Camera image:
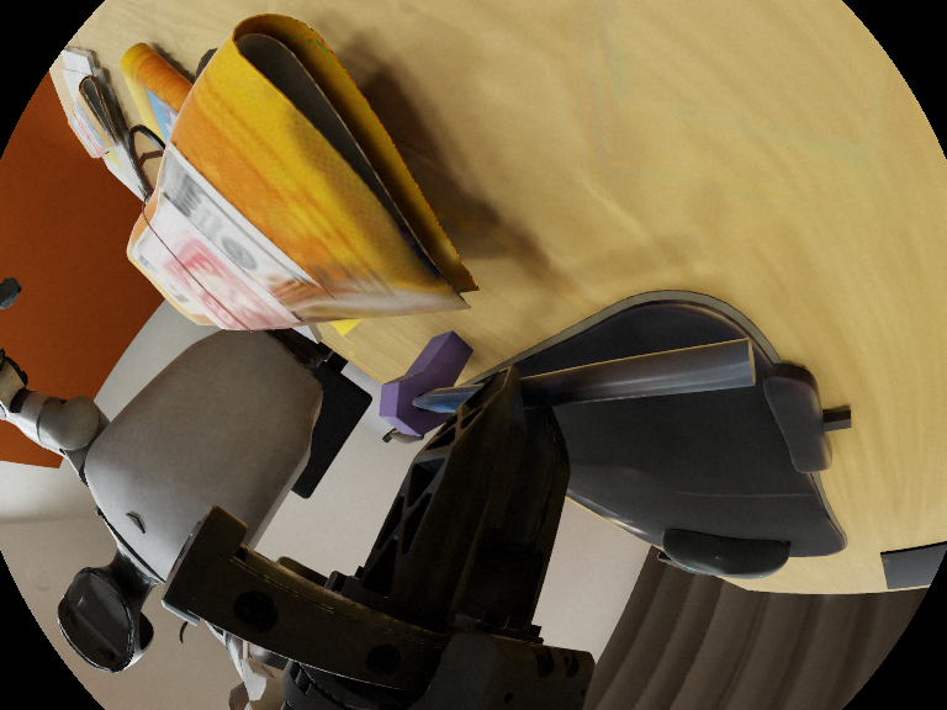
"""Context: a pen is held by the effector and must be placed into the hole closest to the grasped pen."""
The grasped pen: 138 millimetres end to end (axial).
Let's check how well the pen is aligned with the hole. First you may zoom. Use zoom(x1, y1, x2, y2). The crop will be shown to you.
zoom(360, 360, 490, 490)
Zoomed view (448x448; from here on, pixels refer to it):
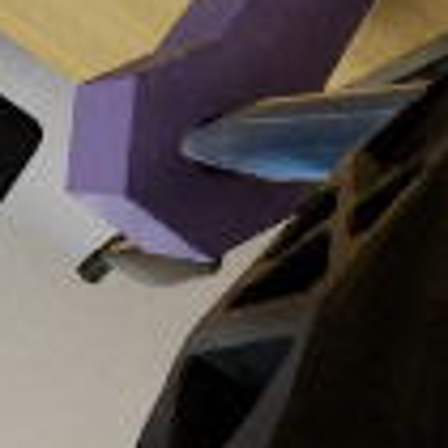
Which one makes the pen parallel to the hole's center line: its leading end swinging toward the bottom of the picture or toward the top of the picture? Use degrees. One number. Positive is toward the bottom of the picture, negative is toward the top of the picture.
-2
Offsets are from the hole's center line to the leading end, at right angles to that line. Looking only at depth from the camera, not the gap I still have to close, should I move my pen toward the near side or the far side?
Toward the far side.
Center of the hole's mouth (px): (220, 147)
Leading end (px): (194, 145)
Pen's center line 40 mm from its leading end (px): (366, 128)
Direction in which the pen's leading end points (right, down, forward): [-0.61, 0.16, 0.78]
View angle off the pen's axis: 28 degrees
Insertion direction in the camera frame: [-0.58, 0.12, 0.81]
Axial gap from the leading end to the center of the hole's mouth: 1.6 mm
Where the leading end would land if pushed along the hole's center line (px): (189, 145)
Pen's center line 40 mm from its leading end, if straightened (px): (356, 141)
